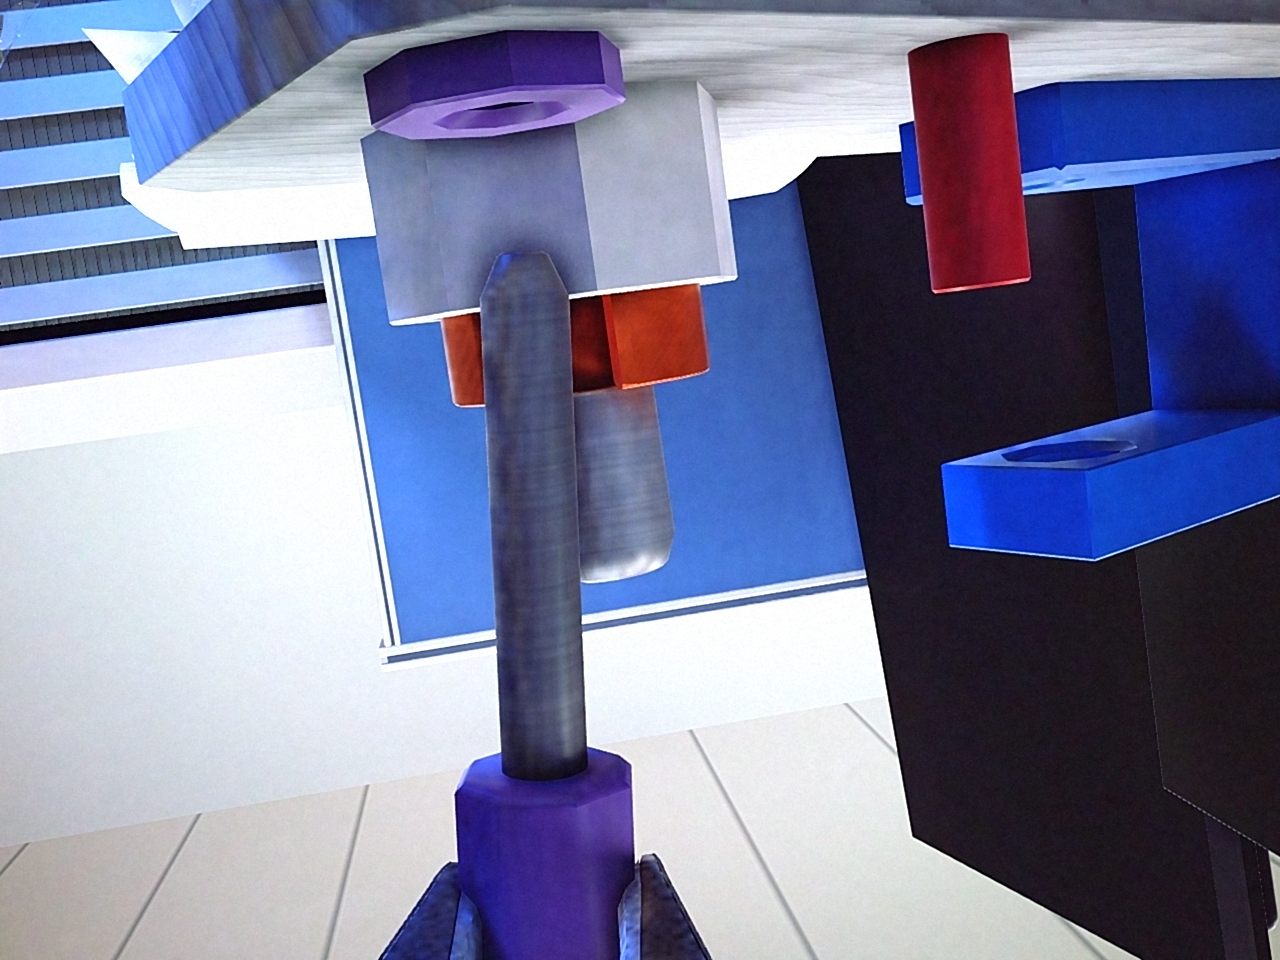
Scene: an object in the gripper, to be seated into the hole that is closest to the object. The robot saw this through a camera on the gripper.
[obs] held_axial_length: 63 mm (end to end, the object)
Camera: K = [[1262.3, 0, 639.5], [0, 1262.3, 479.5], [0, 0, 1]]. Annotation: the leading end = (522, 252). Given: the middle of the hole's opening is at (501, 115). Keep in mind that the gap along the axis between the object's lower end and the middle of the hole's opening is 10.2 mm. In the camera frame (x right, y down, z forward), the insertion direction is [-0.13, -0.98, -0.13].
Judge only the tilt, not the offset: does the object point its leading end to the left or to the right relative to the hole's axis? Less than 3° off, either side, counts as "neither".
right
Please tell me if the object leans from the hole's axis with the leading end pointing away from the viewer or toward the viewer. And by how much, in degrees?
away, 2°
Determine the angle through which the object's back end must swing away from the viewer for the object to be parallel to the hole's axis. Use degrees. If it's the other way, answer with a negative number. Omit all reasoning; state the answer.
2
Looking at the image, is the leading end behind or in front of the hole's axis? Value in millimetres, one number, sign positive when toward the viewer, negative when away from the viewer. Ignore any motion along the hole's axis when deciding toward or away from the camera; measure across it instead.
-1.7
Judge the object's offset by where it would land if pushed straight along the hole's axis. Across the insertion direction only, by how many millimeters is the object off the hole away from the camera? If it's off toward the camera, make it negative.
+1.7 mm
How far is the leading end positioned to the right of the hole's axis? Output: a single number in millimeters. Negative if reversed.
0.1
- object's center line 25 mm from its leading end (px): (536, 568)
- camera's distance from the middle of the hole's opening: 10.0 cm
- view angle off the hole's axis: 81°
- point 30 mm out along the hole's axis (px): (557, 503)
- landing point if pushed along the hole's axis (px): (503, 119)
